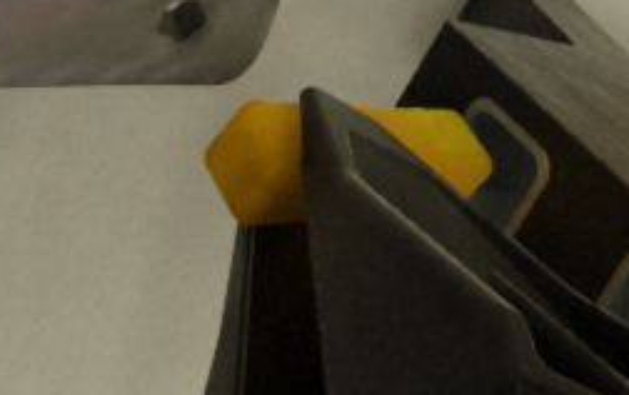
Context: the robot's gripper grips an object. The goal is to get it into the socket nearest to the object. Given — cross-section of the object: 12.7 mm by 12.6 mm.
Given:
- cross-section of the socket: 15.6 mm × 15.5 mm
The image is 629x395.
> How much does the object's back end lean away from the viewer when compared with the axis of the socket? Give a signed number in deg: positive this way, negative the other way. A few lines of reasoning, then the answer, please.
Leading end at (460, 161)
50 mm back along its center line: (252, 164)
If it were straight, that would be at (234, 146)
The difference has a component of 18.3 px toward the viewer
At about 5.3 px/mm, that's 18.3 / 5.3 = 3.5 mm
Its back end leans asin(3.5 / 50) = 4° that way, so its leading end points away from the viewer
Final answer: -4
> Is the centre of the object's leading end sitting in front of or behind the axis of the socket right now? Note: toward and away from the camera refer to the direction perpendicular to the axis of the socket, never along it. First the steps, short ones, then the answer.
Leading end at (460, 161), socket at (487, 173)
Gap along the axis ≈ 2.1 mm
Pushed straight in, it lands at (468, 162)
Its miss has a component of 19.8 px away from the viewer
Scale that way ≈ 5.0 px/mm
Offset = 19.8 / 5.0 = 4.0 mm
Final answer: Behind
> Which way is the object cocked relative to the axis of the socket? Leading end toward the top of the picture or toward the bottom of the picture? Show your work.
Leading end at (460, 161)
50 mm back along its center line: (252, 164)
If it were straight, that would be at (234, 146)
The difference has a component of 16.5 px toward the bottom of the picture
At about 8.12 px/mm, that's 16.5 / 8.12 = 2.0 mm
Its back end leans asin(2.0 / 50) = 2° that way, so its leading end points toward the top of the picture
Final answer: Up
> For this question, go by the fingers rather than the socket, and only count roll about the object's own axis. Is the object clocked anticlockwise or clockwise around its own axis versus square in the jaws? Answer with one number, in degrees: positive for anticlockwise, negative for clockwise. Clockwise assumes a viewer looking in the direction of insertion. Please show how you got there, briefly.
Across its leading end, its midline runs from (441, 134) to (480, 189)
Square in the fingers, that would run from (439, 137) to (483, 186)
So it's rolled about 6° clockwise
Final answer: -6
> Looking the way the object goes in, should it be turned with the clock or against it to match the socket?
Against it
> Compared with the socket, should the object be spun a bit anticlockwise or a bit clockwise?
anticlockwise
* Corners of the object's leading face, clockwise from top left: (461, 112), (501, 167), (460, 212), (422, 156)
